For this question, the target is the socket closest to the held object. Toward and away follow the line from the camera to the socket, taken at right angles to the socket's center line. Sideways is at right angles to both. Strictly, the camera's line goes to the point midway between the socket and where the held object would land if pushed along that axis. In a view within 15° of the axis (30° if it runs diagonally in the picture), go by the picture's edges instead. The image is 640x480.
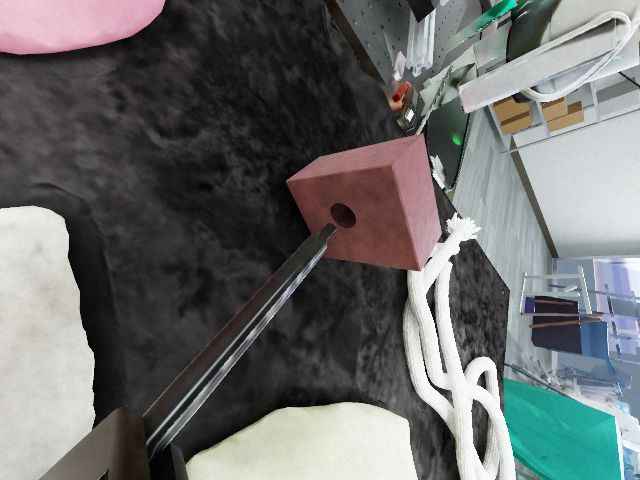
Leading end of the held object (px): [331, 228]
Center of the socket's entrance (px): [342, 216]
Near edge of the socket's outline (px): [350, 208]
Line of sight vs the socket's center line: 49.2 degrees
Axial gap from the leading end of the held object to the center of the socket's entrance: 13.1 mm
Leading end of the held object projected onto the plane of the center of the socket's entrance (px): [345, 213]
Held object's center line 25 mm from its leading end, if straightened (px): [298, 261]

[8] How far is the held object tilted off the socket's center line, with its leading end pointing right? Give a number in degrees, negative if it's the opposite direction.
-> -2.2

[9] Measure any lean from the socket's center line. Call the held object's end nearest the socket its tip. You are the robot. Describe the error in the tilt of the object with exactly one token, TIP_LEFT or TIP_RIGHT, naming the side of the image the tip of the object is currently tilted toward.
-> TIP_LEFT

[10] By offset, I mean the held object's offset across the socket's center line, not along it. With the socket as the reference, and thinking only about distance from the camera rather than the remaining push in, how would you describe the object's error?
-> Closer to the camera than the target

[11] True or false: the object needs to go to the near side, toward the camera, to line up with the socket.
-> False

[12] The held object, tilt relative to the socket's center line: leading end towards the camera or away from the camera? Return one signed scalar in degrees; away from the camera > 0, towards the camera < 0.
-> 7.1
